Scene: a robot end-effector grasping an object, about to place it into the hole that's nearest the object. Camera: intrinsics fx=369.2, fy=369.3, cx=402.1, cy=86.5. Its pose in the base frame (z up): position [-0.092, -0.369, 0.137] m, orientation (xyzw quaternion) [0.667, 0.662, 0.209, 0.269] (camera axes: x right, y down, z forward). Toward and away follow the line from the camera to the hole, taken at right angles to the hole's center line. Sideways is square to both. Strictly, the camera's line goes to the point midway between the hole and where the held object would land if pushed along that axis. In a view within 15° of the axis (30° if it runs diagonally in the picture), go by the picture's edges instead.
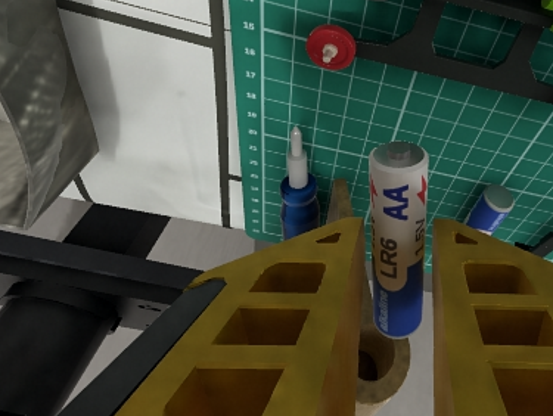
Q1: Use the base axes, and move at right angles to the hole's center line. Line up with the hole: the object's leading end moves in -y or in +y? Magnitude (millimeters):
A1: 1.6 mm -y
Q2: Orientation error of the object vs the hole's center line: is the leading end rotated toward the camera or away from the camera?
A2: toward
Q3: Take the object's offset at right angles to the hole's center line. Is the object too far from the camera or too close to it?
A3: Too far from the camera, by 1.0 mm.
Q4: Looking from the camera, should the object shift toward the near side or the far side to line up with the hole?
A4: Near side
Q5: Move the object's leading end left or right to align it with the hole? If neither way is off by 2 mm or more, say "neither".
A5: neither
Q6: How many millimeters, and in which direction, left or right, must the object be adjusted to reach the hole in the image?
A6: 1.3 mm, left
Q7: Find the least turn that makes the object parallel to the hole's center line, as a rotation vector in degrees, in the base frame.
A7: [5, 18, -13]
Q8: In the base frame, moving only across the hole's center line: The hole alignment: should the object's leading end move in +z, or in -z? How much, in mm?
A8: 0.2 mm +z
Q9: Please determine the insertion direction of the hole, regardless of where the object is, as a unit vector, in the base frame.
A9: [0.97, -0.26, 0.00]
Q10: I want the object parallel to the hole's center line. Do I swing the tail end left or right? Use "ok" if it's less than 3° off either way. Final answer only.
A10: right
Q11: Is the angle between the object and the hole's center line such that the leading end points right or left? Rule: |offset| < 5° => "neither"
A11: right
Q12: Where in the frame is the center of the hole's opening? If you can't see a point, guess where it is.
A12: (371, 351)
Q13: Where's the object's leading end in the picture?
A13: (397, 317)
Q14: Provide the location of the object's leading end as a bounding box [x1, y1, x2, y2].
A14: [373, 296, 422, 342]
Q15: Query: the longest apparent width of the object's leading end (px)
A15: 49
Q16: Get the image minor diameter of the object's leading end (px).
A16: 46
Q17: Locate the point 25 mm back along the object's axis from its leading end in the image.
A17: (398, 242)
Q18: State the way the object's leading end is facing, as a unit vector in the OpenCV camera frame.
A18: [-0.01, 0.93, 0.36]
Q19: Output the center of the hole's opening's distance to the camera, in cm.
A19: 14.3 cm
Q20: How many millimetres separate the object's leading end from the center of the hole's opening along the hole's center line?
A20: 30.6 mm
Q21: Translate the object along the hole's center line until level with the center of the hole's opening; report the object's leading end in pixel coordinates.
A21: (376, 350)
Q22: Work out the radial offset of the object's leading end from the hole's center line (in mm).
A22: 1.7
